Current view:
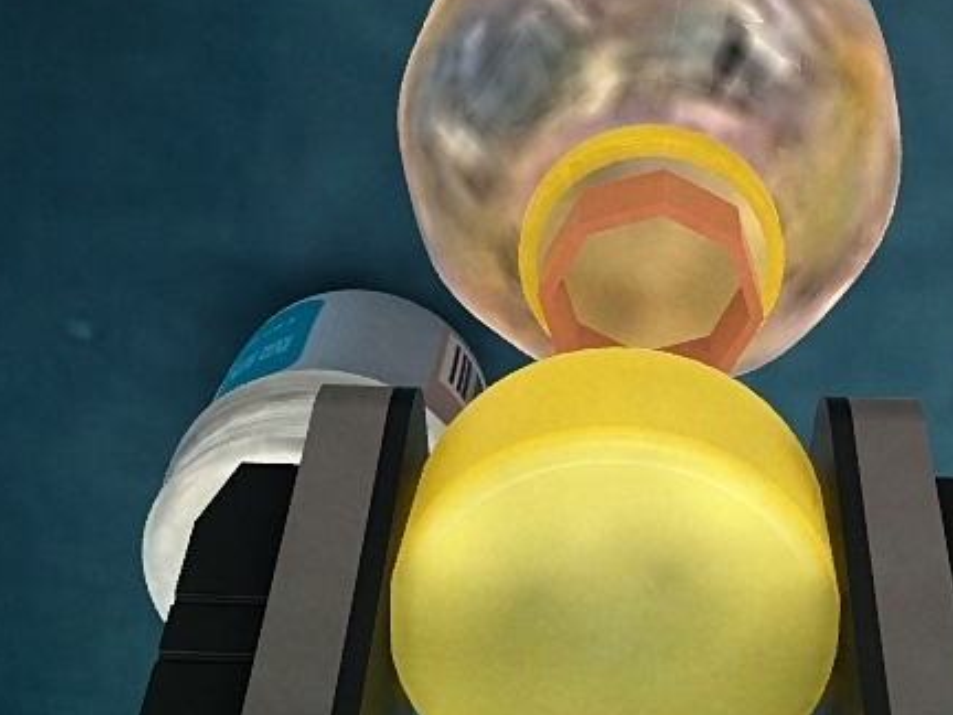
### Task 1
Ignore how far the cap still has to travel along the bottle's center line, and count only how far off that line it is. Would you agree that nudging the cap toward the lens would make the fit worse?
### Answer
Yes
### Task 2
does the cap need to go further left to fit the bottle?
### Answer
no
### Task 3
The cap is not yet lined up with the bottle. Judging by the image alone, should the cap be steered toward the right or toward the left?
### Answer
Toward the right
